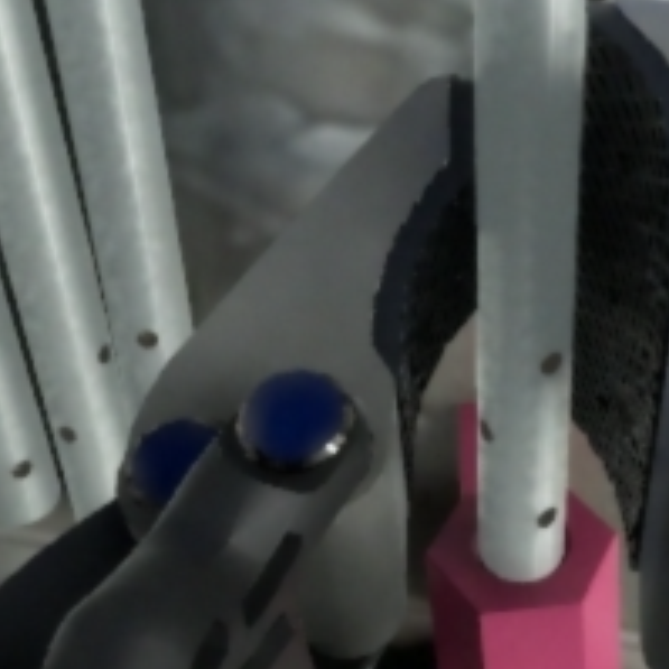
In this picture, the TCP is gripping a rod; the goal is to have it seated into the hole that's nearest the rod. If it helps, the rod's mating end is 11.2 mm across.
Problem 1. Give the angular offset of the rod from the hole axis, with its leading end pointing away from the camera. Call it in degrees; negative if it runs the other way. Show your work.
Leading end at (521,549)
50 mm back along its center line: (526,232)
If it were straight, that would be at (500,224)
The difference has a component of 8.9 px toward the camera
At about 4.75 px/mm, that's 8.9 / 4.75 = 1.9 mm
Its back end leans asin(1.9 / 50) = 2° that way, so its leading end points away from the camera
Answer: 2
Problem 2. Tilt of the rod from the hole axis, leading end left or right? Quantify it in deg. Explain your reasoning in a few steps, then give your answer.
Leading end at (521,549)
50 mm back along its center line: (526,232)
If it were straight, that would be at (500,224)
The difference has a component of 25.4 px right
At about 8.95 px/mm, that's 25.4 / 8.95 = 2.8 mm
Its back end leans asin(2.8 / 50) = 3° that way, so its leading end points left
Answer: Left, 3 deg
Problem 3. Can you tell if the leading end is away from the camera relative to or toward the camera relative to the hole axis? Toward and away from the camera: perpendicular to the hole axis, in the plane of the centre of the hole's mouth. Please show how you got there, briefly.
Leading end at (521,549), hole at (521,542)
Gap along the axis ≈ 0.7 mm
Pushed straight in, it lands at (521,553)
Its miss has a component of 11.2 px toward the camera
Scale that way ≈ 5.79 px/mm
Offset = 11.2 / 5.79 = 1.9 mm
Answer: Toward
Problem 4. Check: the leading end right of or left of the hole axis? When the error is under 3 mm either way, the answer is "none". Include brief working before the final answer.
Leading end at (521,549), hole at (521,542)
Gap along the axis ≈ 0.7 mm
Pushed straight in, it lands at (521,553)
Its miss has a component of 0.8 px left
Scale that way ≈ 7.58 px/mm
Offset = 0.8 / 7.58 = 0.1 mm
Answer: none
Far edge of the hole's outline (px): (519,506)
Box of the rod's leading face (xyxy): [478, 516, 563, 584]
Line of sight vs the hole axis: 44 deg
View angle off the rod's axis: 42 deg
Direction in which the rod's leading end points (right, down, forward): [0.01, 0.87, 0.49]
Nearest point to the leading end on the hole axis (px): (521,538)
